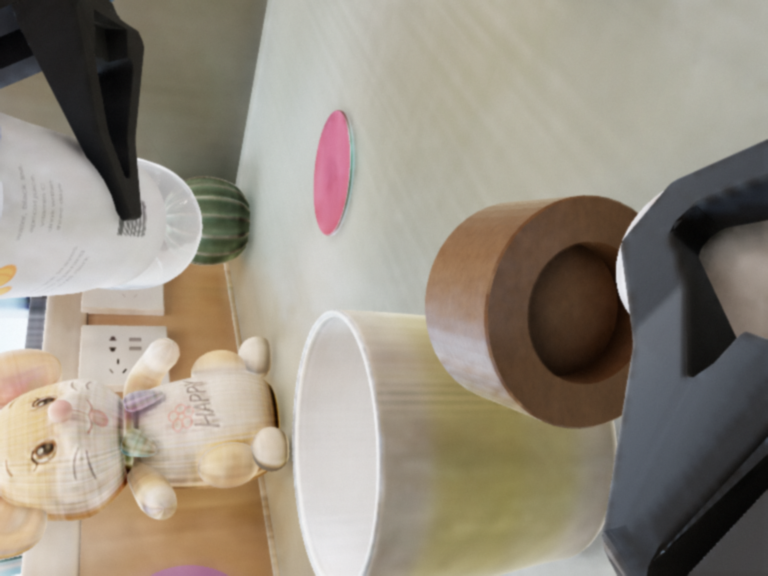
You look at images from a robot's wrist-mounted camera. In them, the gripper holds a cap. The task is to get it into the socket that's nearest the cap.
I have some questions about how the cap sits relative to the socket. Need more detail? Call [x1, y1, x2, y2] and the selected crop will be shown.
[370, 40, 750, 420]
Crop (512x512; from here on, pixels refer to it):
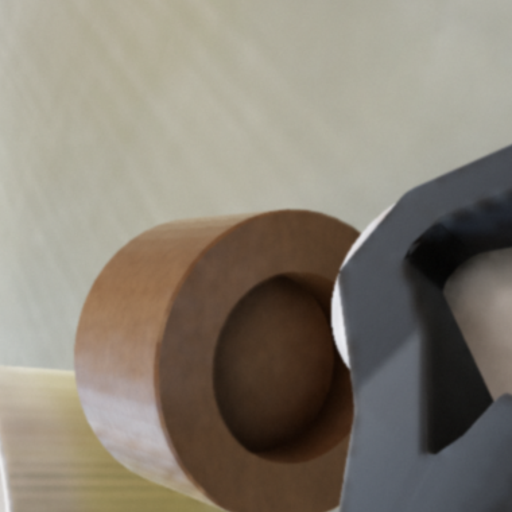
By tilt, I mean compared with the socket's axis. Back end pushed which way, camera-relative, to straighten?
Away from the camera.
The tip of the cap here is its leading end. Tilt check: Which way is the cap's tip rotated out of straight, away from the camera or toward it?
The tip is rotated 17° away from the camera.
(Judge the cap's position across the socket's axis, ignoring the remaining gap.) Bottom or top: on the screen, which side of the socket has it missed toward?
top
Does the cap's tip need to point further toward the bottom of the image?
Yes
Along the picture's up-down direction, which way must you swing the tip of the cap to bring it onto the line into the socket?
Downward
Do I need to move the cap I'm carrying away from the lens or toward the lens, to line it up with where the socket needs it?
I need to move it away from the lens.
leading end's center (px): (450, 297)
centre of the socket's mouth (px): (295, 368)
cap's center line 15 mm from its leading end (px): (506, 340)
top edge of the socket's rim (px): (305, 271)
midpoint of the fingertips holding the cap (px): (468, 316)
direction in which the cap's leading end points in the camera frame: [-0.04, -0.37, 0.93]
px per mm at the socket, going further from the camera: 5.0
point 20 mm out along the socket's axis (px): (378, 380)
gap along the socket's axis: 37 mm
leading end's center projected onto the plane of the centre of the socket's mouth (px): (278, 291)
